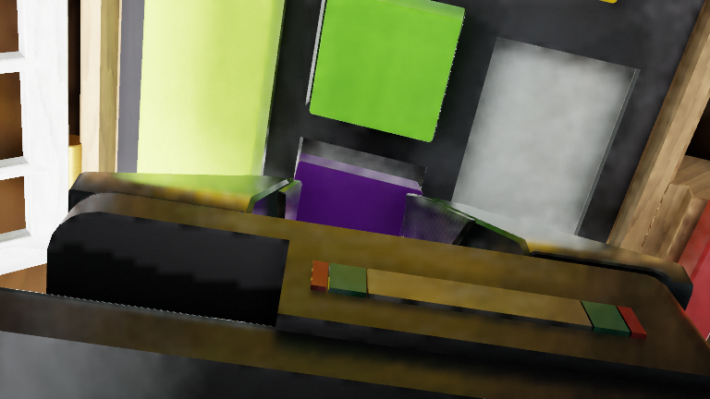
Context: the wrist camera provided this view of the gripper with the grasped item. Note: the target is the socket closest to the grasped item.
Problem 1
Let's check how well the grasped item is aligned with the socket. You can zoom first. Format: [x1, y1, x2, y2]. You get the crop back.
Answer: [220, 70, 500, 350]
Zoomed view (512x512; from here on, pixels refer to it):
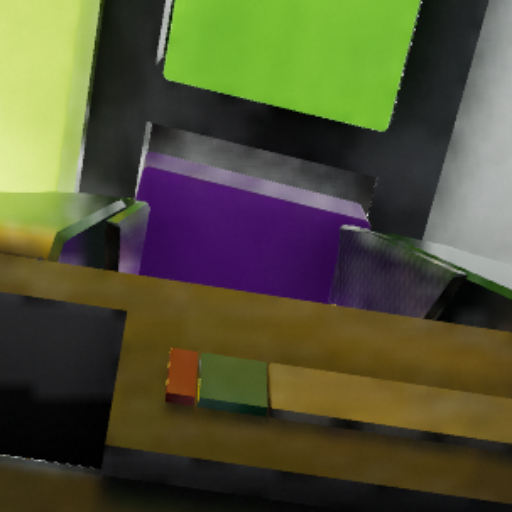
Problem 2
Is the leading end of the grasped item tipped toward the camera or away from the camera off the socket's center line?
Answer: Away
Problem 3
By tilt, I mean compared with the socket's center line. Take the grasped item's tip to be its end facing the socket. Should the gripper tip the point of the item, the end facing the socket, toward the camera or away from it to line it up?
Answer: Toward the camera
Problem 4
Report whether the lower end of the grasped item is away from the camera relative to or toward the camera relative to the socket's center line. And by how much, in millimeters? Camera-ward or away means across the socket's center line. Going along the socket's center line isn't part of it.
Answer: Toward, 0.4 mm
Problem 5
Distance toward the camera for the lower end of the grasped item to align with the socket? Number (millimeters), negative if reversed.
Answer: -0.4
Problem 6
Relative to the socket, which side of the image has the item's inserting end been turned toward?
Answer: Left
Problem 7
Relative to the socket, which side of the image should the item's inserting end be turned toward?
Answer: Right
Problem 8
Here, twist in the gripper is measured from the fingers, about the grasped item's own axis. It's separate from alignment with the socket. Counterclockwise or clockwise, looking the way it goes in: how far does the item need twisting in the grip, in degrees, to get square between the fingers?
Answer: counterclockwise, 5 degrees
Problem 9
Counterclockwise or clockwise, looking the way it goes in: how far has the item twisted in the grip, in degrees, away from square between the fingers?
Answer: clockwise, 5 degrees
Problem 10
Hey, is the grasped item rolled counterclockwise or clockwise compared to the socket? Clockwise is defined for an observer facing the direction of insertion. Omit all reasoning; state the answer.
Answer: Clockwise
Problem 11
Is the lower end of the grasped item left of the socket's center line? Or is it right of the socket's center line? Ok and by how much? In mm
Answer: Left, 0.2 mm
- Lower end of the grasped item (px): [227, 280]
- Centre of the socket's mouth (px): [240, 250]
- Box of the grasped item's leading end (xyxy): [95, 149, 362, 406]
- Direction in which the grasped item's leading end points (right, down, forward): [-0.03, -0.23, 0.97]
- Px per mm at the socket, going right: 7.7
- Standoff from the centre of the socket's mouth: 8.8 mm
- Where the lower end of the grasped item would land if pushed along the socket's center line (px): [240, 247]
